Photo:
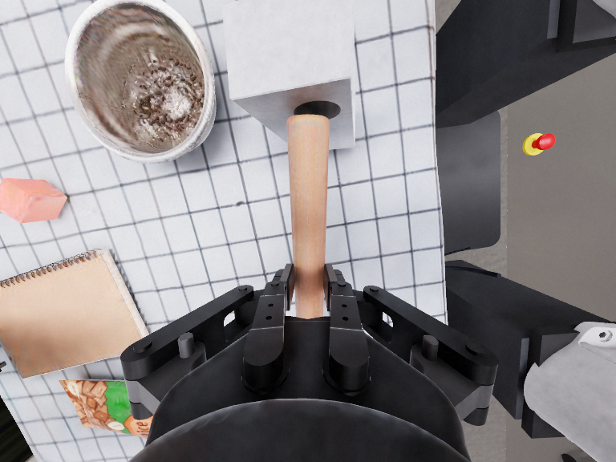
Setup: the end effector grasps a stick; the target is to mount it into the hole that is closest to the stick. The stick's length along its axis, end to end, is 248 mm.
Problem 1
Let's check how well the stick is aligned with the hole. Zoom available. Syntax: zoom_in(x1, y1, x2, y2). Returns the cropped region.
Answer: zoom_in(170, 80, 420, 330)
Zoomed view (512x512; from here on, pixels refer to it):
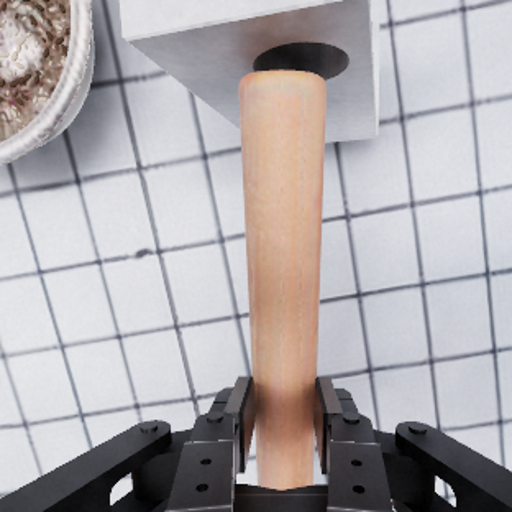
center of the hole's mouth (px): [300, 65]
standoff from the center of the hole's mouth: 5 mm
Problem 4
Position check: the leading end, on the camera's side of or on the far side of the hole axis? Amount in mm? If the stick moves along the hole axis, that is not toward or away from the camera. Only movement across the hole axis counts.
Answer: camera's side, 5 mm
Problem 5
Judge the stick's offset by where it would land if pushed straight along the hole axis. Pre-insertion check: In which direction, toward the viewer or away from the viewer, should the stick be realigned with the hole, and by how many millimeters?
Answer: Away from the viewer, 5 mm
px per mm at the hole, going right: 3.2
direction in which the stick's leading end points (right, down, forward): [-0.01, -0.92, -0.39]
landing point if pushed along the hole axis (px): [281, 58]
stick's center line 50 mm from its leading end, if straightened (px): [284, 241]
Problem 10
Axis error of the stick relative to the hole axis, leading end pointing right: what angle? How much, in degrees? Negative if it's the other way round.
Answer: 1
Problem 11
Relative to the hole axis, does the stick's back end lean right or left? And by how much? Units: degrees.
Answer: left, 1°
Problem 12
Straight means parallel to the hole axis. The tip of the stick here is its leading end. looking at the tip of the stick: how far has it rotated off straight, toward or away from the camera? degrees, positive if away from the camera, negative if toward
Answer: -13°
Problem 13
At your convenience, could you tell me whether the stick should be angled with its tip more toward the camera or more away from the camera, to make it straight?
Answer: Away
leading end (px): [281, 75]
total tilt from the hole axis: 13°
